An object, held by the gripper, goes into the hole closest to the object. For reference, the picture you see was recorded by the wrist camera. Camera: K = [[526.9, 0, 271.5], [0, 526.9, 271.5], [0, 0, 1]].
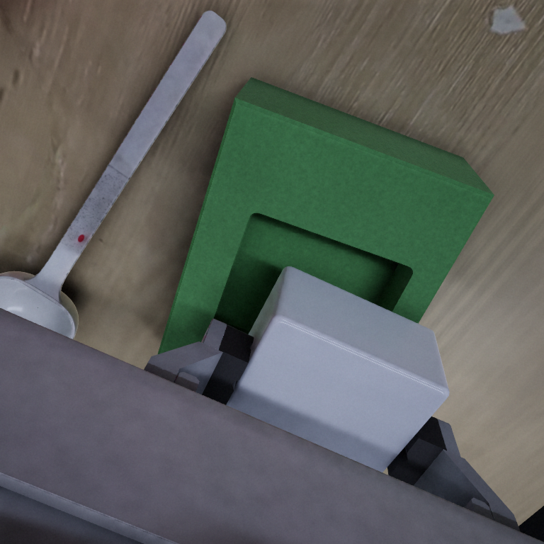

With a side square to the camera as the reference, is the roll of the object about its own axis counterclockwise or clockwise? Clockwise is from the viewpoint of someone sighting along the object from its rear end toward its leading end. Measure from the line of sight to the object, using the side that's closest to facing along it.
Clockwise

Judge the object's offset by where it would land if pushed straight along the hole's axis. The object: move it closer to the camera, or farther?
Closer

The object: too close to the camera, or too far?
Too far

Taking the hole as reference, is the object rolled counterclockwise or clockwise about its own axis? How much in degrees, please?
Clockwise, 5 degrees

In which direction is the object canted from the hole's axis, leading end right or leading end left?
Right

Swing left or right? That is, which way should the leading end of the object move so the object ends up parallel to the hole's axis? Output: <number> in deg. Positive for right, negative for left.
-2

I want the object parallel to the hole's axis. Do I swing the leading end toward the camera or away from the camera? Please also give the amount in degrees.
Away, 1 degree

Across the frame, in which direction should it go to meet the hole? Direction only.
left
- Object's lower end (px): (324, 356)
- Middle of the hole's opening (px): (303, 309)
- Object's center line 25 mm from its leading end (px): (321, 407)
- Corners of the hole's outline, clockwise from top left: (251, 210), (415, 269), (347, 392), (204, 345)
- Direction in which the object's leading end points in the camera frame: [0.12, -0.49, 0.86]
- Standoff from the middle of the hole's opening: 6 mm
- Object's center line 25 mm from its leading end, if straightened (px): (324, 406)
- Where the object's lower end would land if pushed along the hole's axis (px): (324, 346)
